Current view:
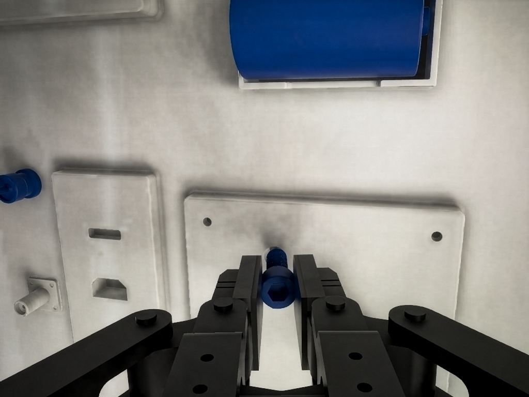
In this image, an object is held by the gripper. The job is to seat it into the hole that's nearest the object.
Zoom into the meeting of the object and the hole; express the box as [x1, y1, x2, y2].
[230, 210, 330, 310]
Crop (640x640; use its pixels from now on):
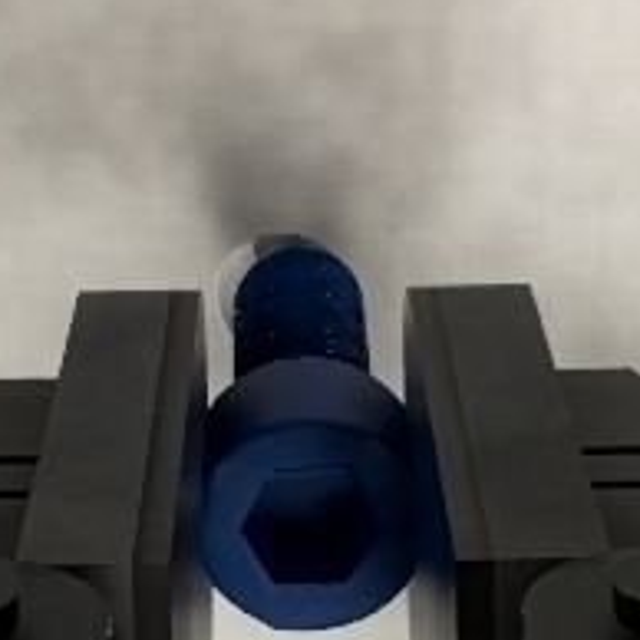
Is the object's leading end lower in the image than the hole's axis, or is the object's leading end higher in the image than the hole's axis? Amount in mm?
higher, 1.8 mm
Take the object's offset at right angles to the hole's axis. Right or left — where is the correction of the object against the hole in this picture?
Left
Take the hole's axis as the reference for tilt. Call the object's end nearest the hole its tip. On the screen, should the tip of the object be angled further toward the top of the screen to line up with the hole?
No
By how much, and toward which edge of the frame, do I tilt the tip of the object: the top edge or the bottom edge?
2° toward the bottom edge
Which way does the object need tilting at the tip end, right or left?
Right
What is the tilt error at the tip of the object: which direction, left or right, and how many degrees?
Left, 15°
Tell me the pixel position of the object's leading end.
[298, 305]
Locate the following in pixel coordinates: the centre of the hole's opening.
[285, 300]
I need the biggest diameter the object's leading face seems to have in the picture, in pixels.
132 px
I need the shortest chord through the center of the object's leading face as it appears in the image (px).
119 px
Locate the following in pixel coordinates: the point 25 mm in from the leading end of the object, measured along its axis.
[309, 499]
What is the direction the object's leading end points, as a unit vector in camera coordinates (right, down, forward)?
[0.00, -0.29, 0.96]
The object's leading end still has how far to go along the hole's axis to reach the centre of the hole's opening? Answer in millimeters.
4.9 mm
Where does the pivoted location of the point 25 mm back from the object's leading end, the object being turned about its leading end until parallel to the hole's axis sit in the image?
[191, 474]
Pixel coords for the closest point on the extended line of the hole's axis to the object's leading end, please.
[267, 328]
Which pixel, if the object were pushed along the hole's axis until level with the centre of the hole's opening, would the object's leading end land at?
[315, 277]
